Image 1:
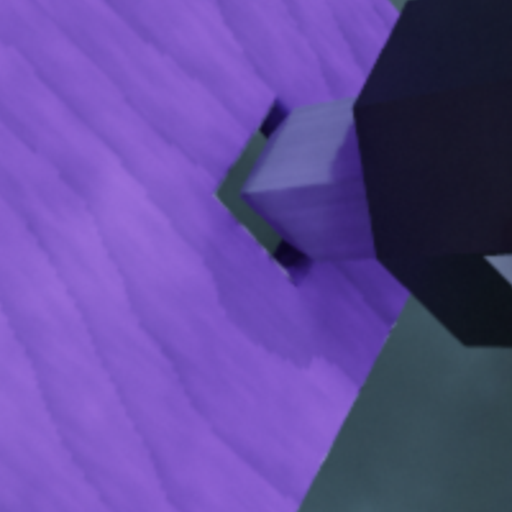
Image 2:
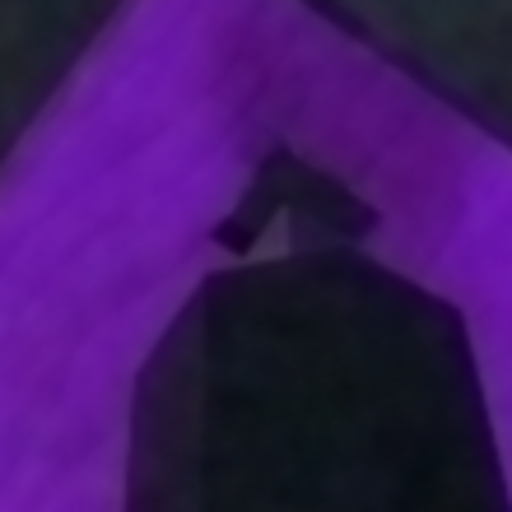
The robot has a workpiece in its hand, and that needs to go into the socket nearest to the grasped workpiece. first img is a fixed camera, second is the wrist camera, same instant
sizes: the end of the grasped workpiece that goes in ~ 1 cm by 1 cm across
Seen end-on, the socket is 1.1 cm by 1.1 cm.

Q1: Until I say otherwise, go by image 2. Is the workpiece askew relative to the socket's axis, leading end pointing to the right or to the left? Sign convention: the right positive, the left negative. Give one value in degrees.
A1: -0.1

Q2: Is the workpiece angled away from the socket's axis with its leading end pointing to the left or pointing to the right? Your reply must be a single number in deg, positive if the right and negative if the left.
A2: -0.1

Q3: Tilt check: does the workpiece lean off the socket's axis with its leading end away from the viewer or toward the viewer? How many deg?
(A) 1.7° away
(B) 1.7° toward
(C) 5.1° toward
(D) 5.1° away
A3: A

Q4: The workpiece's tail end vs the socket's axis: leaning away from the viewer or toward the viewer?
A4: toward

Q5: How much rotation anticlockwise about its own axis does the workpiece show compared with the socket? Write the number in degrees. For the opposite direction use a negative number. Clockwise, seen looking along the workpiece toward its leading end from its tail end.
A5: 4.4

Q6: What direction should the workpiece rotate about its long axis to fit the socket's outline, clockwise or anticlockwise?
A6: clockwise

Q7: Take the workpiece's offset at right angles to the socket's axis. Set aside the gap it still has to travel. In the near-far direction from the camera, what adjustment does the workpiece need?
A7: Move it nearer the camera.
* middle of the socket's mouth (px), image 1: [287, 188]
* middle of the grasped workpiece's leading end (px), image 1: [278, 188]
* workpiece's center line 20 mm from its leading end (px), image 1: [440, 167]
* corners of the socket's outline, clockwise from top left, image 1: [278, 99], [353, 183], [296, 280], [215, 193]
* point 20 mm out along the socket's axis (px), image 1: [442, 167]
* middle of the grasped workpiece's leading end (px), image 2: [298, 249]
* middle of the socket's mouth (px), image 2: [295, 225]
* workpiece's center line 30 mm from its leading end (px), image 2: [314, 440]
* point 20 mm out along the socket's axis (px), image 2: [305, 347]
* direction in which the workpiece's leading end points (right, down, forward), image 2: [-0.11, -0.43, 0.90]
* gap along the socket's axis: 1 mm
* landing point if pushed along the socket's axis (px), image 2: [297, 243]
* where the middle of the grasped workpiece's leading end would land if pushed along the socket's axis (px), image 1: [271, 189]
